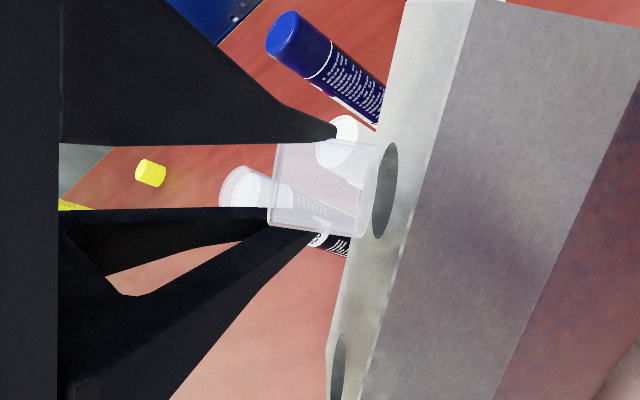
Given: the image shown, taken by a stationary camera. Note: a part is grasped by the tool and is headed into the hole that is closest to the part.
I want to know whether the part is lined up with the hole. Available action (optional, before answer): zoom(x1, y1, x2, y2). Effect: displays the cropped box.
zoom(220, 80, 410, 270)
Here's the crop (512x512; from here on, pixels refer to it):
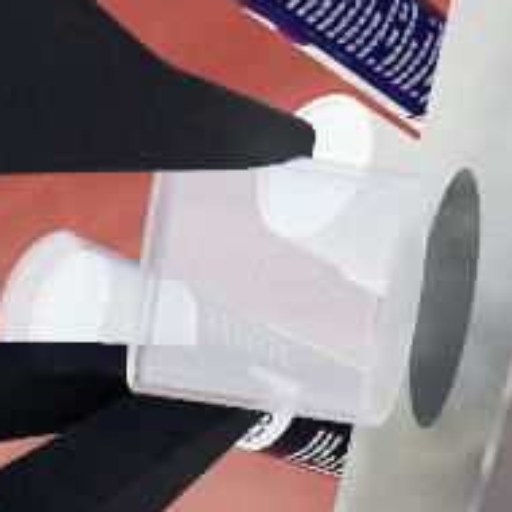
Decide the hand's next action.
Shift the part 1.0 mm up in the image and 1.3 mm towards the camera. Then push it straight in.
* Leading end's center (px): (395, 301)
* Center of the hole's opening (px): (441, 298)
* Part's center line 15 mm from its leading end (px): (245, 278)
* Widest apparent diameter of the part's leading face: 255 px
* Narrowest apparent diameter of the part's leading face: 44 px
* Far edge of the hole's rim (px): (416, 294)
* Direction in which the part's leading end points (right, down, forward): [0.99, 0.15, 0.07]
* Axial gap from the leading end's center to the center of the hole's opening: 4.3 mm
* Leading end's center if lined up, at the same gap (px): (398, 291)
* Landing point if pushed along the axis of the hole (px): (437, 308)
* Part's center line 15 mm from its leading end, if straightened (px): (245, 277)
